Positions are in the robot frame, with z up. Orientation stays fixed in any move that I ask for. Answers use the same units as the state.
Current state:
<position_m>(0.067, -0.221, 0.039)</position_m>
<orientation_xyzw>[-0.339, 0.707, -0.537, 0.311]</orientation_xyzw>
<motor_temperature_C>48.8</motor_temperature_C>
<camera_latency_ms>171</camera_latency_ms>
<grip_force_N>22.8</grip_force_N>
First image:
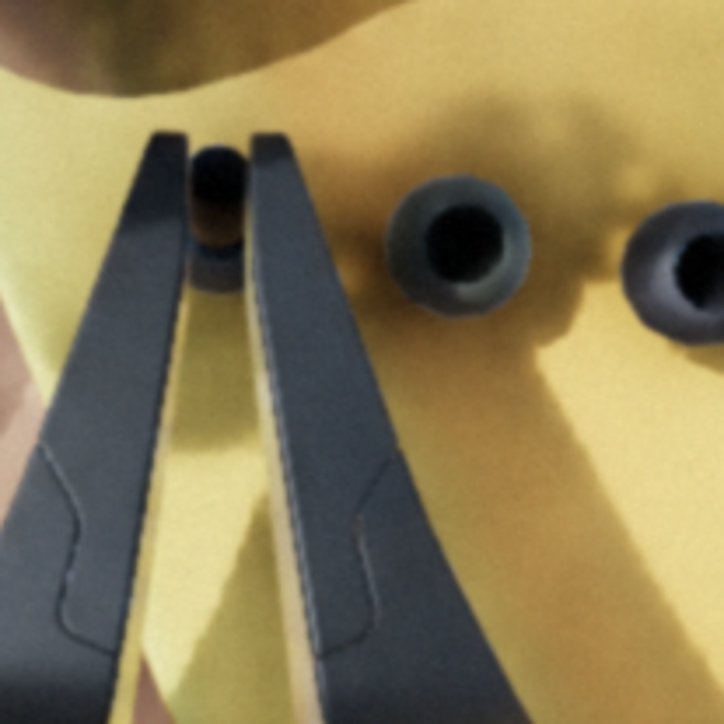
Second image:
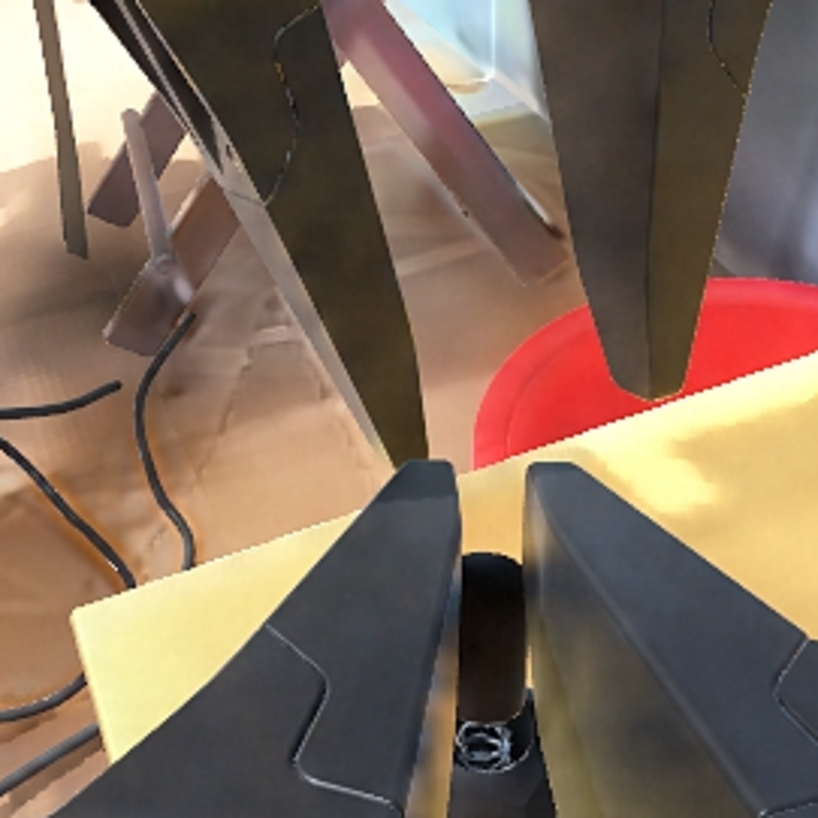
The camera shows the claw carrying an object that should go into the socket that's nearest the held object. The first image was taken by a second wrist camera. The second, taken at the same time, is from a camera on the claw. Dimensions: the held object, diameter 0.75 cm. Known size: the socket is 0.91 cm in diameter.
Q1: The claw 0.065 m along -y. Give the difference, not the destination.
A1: (0.000, -0.065, 0.000)
